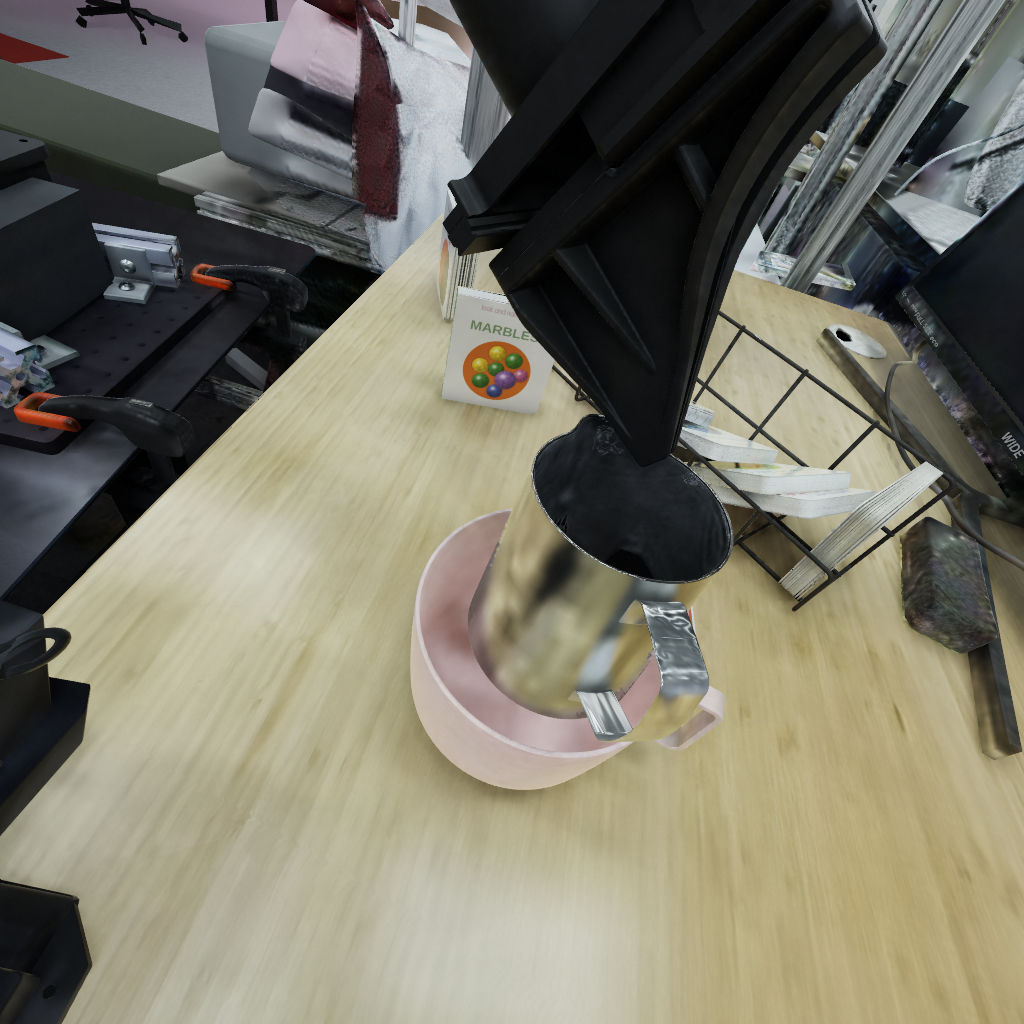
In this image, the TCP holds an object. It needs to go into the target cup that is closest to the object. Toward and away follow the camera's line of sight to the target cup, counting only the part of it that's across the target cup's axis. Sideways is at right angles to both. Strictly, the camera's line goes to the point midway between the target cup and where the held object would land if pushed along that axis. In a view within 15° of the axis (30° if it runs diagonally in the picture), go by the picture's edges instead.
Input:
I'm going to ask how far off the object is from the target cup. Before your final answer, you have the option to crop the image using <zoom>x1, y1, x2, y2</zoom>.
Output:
<zoom>230, 474, 780, 1024</zoom>
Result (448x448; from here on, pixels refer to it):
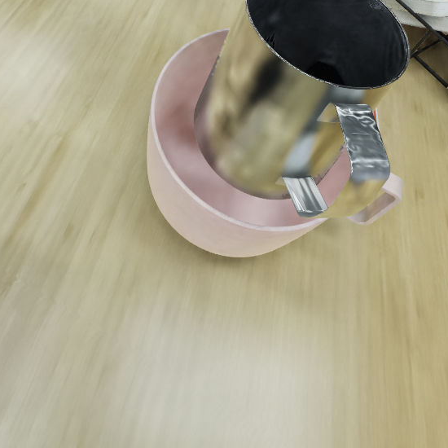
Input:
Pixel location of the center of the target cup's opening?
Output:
(263,111)
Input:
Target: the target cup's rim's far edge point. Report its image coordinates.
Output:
(302,46)
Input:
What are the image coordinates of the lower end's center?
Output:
(263,130)
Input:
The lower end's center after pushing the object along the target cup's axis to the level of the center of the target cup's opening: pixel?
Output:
(260,134)
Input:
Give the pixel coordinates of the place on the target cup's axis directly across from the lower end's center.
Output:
(266,106)
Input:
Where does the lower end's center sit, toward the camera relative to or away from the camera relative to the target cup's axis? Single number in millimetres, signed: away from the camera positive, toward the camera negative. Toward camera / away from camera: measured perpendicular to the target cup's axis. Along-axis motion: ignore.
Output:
-14
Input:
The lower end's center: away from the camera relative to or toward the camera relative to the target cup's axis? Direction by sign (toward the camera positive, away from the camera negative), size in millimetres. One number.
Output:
14
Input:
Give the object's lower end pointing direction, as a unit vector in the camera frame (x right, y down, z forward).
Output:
[-0.25, 0.68, 0.69]
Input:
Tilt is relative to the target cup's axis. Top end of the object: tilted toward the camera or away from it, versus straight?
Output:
Away
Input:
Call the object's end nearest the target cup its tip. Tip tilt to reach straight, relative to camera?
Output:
3° away from the camera.
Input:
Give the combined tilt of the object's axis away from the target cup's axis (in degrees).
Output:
3°
